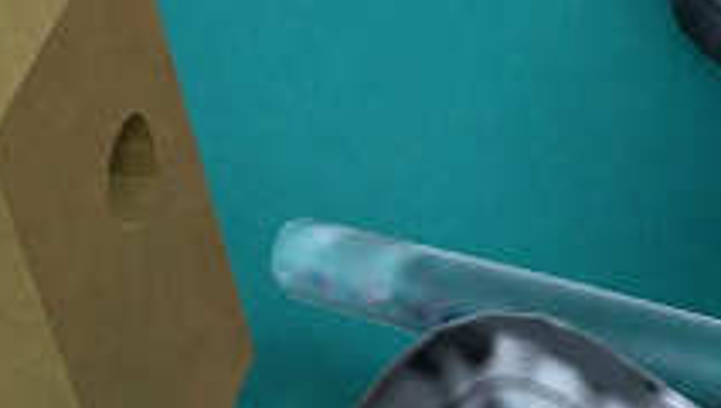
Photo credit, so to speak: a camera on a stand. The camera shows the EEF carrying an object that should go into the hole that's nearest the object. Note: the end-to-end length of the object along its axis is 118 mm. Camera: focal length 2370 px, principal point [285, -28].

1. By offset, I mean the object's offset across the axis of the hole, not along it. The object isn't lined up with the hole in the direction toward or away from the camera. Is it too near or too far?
Too far

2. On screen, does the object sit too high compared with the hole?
No

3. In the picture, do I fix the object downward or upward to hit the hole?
Fix it upward in the picture.

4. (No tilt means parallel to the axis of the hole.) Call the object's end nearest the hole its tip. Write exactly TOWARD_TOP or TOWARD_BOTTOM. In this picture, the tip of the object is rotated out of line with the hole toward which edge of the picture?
TOWARD_TOP

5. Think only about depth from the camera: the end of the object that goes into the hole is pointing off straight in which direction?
Toward the camera

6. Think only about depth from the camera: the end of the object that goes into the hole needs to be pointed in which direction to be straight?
Away from the camera
